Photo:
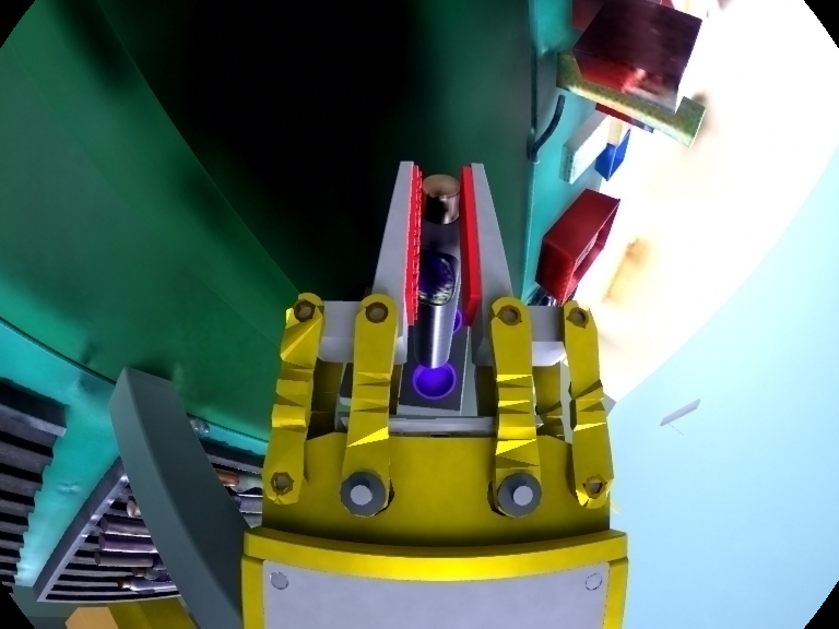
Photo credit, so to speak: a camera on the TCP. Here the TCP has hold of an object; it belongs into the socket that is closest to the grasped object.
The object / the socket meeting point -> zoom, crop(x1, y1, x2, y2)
crop(360, 270, 530, 440)
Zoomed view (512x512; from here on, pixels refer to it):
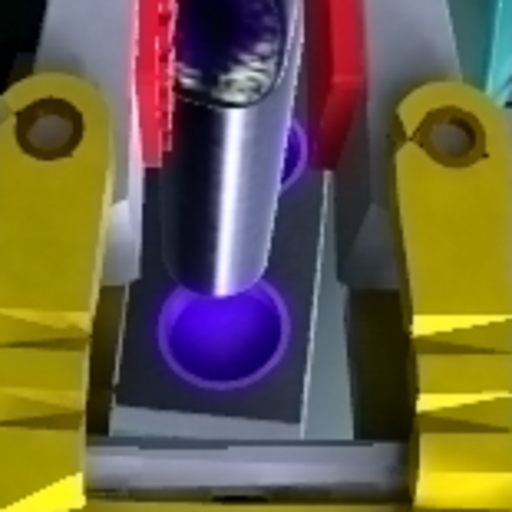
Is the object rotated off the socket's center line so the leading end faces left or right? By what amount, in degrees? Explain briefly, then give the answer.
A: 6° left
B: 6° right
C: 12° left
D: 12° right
Leading end at [215, 252]
50 mm back along its center line: [221, 145]
If it were straight, that would be at [196, 142]
The difference has a component of 25.0 px right
At about 4.83 px/mm, that's 25.0 / 4.83 = 5.2 mm
Its tail end leans asin(5.2 / 50) = 6° that way, so its leading end points left
Final answer: A
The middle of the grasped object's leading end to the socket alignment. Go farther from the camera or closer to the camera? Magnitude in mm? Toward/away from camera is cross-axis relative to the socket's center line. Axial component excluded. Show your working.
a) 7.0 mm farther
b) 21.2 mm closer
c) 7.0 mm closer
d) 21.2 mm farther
Leading end at [215, 252], socket at [223, 327]
Gap along the axis ≈ 31.5 mm
Pushed straight in, it lands at [224, 303]
Its miss has a component of 23.3 px farther from the camera
Scale that way ≈ 3.31 px/mm
Offset = 23.3 / 3.31 = 7.0 mm
Final answer: c
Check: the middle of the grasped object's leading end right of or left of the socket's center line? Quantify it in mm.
Right, 1.4 mm
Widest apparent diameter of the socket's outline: 117 px
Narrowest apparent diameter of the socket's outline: 106 px
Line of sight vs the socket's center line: 23°
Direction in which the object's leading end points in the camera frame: [0.00, 0.54, 0.84]
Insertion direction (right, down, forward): [0.11, 0.55, 0.83]
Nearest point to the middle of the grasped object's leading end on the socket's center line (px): [213, 277]
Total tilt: 6°
